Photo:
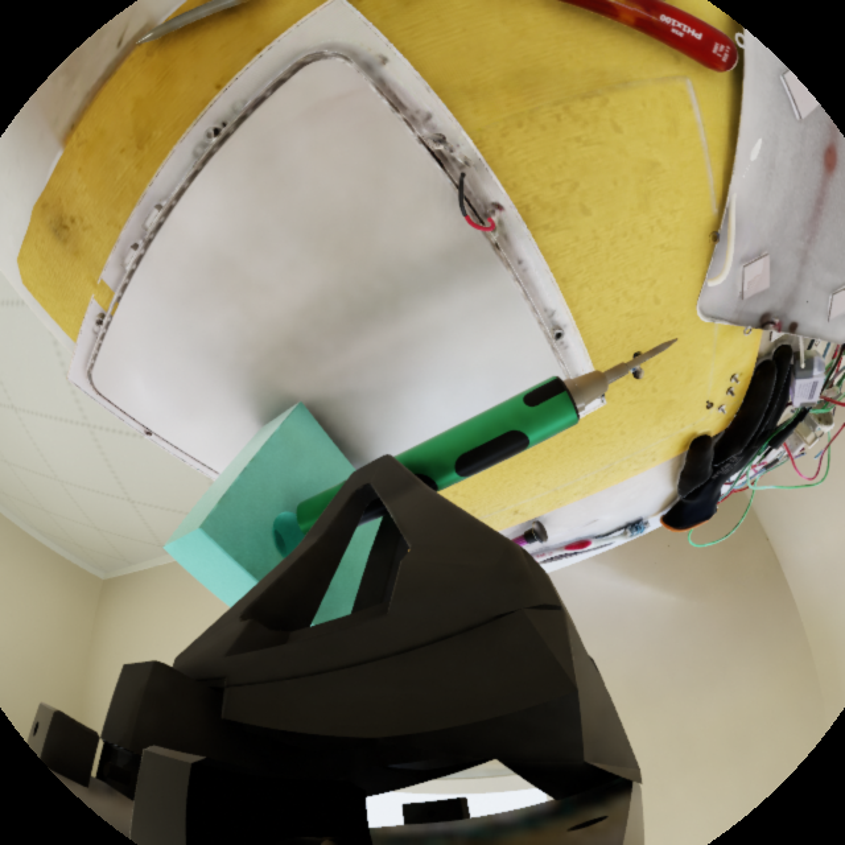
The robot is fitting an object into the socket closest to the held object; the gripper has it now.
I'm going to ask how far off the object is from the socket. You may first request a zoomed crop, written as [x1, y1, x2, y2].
[250, 420, 460, 630]
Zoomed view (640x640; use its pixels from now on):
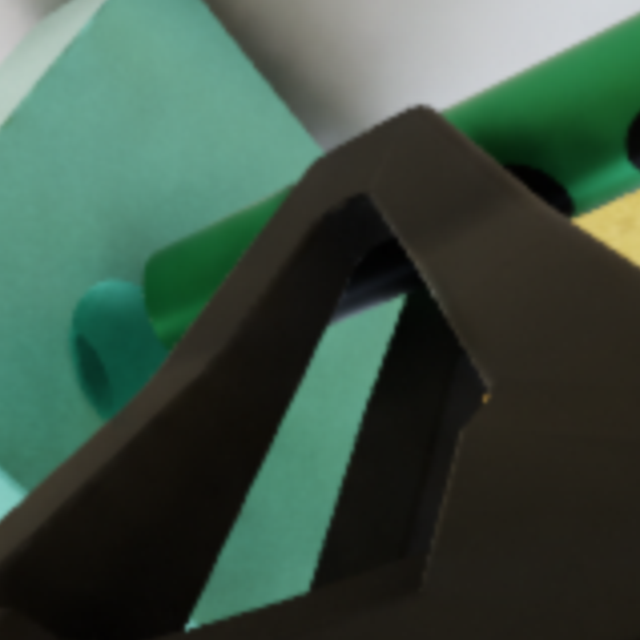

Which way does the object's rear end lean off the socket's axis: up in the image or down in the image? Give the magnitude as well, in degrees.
up, 1.5 deg

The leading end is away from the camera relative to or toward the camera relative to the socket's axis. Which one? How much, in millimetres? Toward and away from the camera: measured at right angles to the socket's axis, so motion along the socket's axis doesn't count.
away, 6.4 mm

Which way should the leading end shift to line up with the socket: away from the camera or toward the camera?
toward

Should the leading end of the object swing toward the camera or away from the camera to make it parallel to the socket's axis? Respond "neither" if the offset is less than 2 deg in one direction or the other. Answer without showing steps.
away

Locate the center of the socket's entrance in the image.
(134, 359)

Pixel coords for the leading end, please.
(184, 311)

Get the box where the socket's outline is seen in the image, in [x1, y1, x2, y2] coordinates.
[70, 280, 193, 440]

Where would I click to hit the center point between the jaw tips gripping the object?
(424, 203)

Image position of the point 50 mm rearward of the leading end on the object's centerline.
(556, 141)

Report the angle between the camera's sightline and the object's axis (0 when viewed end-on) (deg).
53.8 deg

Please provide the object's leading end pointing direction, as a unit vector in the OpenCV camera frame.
[-0.87, 0.45, 0.22]

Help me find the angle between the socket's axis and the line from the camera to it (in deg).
44.5 deg

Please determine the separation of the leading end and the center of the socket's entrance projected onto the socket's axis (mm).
4.7 mm

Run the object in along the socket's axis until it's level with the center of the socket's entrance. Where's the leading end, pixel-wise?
(158, 321)
